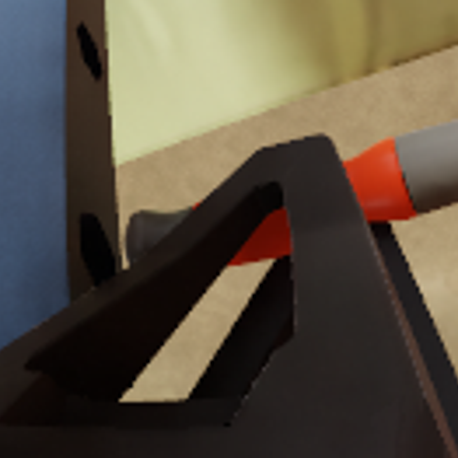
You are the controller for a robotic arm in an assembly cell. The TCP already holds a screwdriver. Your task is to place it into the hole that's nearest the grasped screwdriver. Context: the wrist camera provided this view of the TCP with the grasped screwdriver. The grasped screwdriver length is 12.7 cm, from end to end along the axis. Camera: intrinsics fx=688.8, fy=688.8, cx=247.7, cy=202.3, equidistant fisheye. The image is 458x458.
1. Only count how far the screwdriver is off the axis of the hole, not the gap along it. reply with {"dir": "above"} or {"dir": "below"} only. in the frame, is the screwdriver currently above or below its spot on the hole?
{"dir": "below"}

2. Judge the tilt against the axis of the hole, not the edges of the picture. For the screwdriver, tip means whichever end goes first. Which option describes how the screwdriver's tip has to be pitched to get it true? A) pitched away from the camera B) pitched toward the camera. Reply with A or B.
B

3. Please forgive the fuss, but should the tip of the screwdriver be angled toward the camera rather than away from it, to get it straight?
Yes

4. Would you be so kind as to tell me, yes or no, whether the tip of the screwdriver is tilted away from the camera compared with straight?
Yes
